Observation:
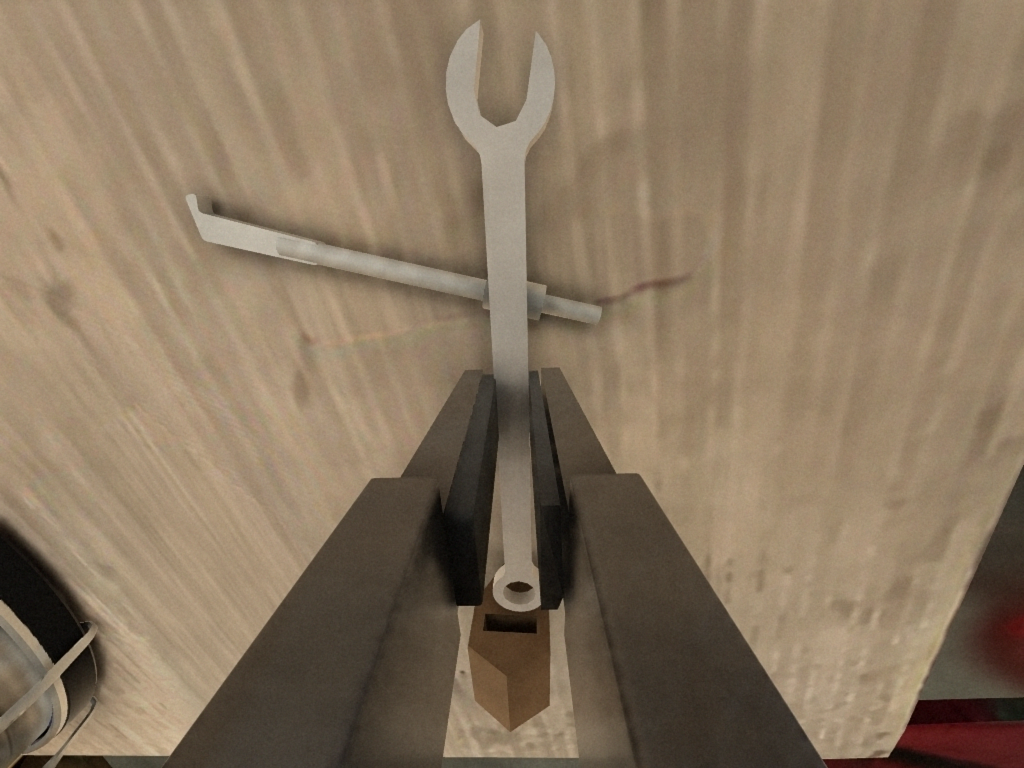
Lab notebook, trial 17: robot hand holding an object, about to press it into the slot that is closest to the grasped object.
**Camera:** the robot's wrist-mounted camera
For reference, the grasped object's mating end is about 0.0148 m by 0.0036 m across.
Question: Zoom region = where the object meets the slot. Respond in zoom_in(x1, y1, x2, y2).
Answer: zoom_in(420, 420, 680, 680)
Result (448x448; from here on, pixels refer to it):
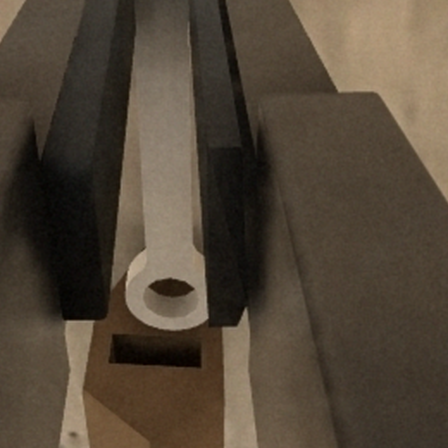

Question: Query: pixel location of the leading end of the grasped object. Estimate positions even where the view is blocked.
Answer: [172, 319]

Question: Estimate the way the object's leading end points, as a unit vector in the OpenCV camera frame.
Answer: [0.04, 0.93, 0.36]

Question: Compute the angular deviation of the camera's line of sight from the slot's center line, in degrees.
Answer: 32°

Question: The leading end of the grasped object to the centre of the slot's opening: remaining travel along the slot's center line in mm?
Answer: 10.9 mm

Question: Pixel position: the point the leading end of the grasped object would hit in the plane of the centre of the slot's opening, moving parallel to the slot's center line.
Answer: [174, 360]

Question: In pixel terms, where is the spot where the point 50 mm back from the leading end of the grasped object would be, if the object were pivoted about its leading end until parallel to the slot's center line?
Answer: [163, 72]

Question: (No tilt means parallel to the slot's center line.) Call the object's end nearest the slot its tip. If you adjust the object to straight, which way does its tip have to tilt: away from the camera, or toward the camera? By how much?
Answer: Away from the camera, 2 degrees

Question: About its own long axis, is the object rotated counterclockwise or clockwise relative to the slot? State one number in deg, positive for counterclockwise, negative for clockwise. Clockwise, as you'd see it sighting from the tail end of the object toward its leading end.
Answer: 1

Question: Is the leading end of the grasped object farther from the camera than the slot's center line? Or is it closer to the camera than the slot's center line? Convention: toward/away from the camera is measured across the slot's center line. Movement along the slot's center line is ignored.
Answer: closer

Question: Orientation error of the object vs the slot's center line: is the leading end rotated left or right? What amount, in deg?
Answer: 0°

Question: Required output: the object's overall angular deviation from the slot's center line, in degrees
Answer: 2°

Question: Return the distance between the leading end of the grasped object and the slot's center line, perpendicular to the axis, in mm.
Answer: 3.7 mm
